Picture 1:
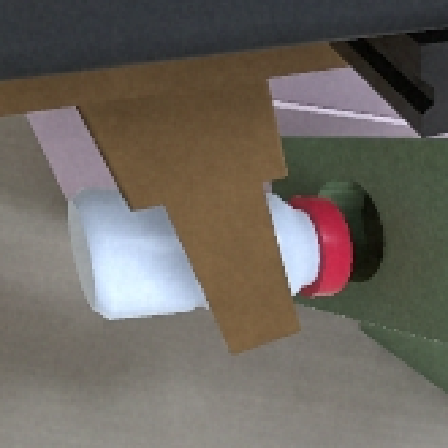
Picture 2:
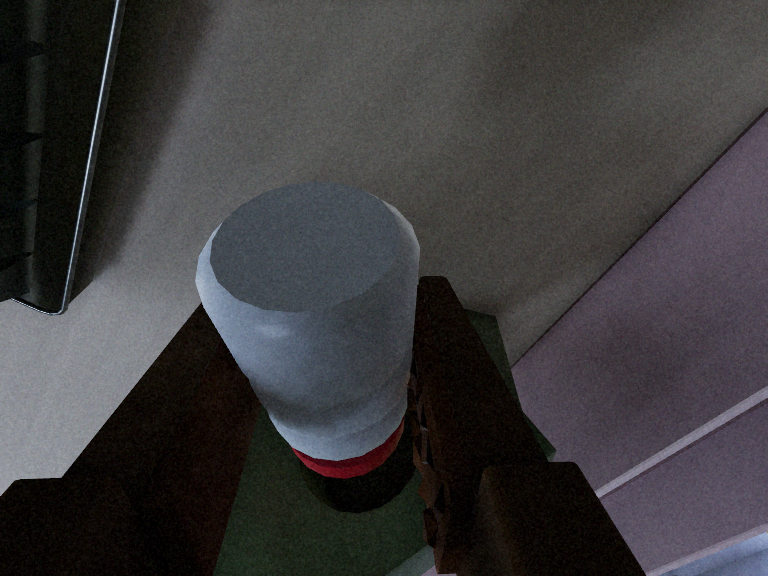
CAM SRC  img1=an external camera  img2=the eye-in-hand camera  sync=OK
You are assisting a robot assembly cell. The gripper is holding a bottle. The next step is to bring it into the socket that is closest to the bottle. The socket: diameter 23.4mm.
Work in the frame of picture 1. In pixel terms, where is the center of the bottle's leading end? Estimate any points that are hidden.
(330, 246)

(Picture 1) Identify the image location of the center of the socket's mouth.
(347, 231)

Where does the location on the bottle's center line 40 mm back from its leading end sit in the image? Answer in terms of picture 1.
(110, 254)

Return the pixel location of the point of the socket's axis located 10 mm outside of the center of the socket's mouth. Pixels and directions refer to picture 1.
(310, 236)

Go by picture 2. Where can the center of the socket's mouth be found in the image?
(358, 440)

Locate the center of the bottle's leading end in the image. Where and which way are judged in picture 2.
(346, 417)

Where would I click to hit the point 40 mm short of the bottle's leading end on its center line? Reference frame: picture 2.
(312, 265)

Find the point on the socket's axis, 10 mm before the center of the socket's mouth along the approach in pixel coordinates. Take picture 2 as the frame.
(342, 422)

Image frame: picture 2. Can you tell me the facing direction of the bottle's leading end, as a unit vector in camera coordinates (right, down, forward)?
[0.02, 0.64, 0.76]

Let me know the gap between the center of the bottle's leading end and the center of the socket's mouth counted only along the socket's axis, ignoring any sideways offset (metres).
0.0048 m

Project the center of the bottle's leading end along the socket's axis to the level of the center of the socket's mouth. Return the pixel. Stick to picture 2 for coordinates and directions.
(354, 426)

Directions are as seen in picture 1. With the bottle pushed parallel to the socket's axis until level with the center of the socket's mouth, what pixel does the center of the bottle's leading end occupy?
(347, 244)

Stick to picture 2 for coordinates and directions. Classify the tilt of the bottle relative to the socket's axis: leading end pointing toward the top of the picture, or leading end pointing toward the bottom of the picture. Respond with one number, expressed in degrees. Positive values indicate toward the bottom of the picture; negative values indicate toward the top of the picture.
2

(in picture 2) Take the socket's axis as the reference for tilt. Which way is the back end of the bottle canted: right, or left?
It's canted right.

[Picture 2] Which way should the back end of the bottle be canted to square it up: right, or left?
It should be canted left.

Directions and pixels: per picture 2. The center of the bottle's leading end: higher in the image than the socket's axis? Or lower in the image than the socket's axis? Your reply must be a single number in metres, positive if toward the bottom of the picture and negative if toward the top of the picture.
-0.0027

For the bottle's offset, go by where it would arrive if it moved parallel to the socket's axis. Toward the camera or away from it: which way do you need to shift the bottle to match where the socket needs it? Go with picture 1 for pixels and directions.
Toward

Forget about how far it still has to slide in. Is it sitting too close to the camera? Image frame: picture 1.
No
